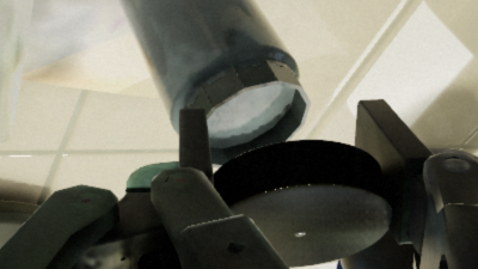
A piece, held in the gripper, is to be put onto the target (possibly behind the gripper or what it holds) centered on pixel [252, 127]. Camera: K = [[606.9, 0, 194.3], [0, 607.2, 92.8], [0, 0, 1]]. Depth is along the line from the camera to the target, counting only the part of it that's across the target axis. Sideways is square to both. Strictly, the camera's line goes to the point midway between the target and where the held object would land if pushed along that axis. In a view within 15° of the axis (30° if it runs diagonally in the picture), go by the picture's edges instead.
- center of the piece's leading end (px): (292, 187)
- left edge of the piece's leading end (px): (209, 206)
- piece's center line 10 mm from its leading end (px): (298, 224)
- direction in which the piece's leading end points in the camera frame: [-0.04, -0.79, 0.62]
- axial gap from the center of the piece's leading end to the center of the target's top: 28.4 mm
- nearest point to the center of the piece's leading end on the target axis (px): (295, 206)
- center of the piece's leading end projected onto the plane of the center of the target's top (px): (247, 106)
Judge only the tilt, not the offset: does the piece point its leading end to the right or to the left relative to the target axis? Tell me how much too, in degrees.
18 degrees right
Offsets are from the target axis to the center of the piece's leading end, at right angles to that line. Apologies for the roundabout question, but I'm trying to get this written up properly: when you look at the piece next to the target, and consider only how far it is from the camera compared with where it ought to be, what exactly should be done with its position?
Move it farther from the camera
